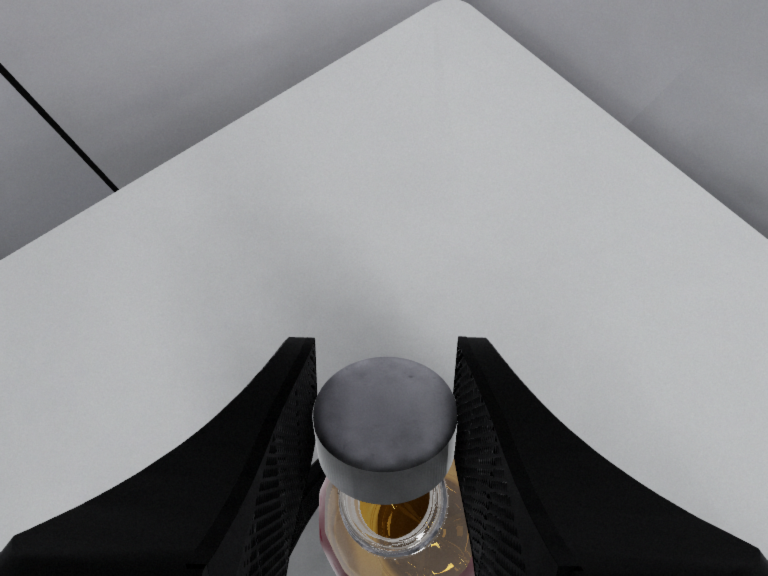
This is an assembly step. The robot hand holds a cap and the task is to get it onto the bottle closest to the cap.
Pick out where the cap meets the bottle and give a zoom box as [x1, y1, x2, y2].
[260, 266, 570, 576]
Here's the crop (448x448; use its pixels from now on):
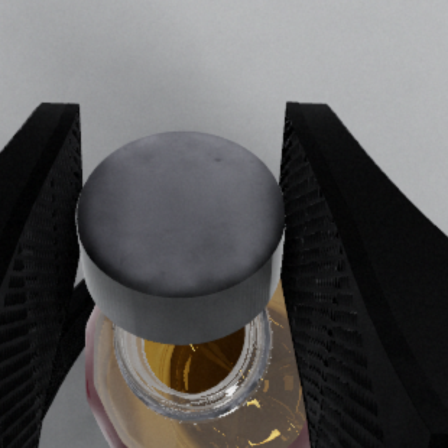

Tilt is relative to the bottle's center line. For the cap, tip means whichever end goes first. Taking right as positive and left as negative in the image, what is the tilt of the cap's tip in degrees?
-5°

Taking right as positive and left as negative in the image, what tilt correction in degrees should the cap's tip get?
5°

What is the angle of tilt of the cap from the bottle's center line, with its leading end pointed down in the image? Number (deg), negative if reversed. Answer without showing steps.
+27

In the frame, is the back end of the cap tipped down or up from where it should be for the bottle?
up

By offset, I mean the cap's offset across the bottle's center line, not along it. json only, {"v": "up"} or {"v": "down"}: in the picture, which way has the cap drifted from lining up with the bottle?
{"v": "up"}

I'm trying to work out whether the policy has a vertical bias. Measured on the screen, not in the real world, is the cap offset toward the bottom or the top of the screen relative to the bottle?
Top
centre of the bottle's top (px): [184, 325]
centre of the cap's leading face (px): [182, 255]
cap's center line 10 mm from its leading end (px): [180, 212]
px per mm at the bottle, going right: 5.6
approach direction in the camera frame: [0.12, 0.43, 0.89]

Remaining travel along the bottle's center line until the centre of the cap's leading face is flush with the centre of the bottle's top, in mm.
Hard to tell from nearly end-on: about 23 to 39 mm. A side view would help.
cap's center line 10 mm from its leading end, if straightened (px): [173, 242]
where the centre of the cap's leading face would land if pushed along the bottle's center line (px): [199, 281]
